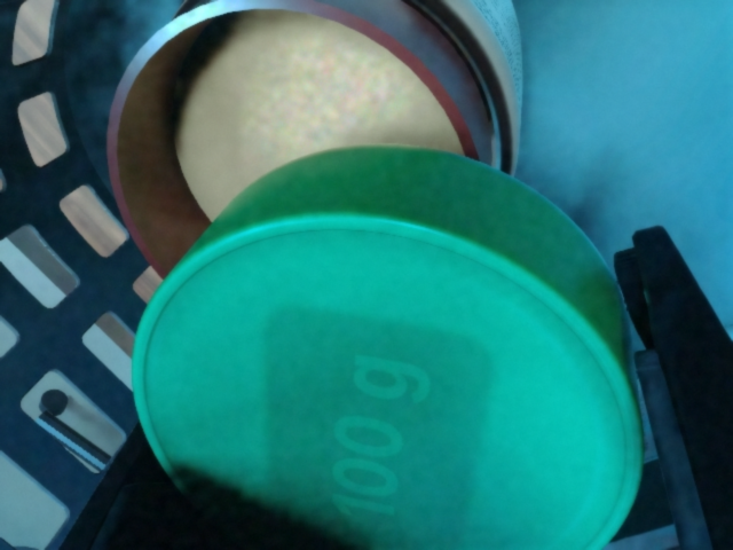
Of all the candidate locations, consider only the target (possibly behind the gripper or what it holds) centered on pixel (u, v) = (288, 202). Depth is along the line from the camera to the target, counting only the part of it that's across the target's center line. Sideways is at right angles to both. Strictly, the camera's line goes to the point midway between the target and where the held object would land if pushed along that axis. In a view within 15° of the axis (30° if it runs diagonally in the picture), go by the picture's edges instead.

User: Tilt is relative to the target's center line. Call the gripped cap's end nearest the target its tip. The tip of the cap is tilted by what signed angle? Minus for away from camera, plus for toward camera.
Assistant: -2°
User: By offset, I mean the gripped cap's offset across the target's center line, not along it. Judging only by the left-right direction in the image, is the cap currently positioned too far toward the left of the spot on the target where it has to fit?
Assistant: No
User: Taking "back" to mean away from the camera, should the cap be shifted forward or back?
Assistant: forward
